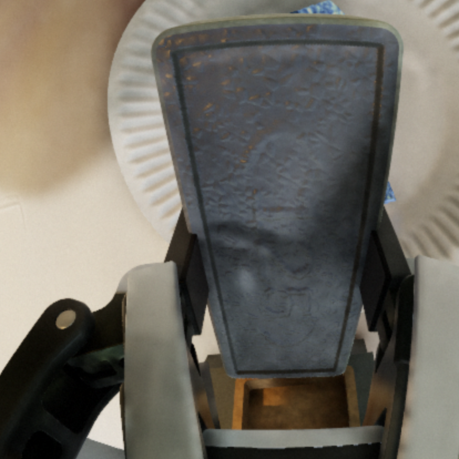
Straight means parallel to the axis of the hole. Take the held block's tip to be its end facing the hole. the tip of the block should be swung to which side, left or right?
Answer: right
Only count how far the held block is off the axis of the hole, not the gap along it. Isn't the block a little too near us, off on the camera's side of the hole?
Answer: No
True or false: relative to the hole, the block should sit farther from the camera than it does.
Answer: False
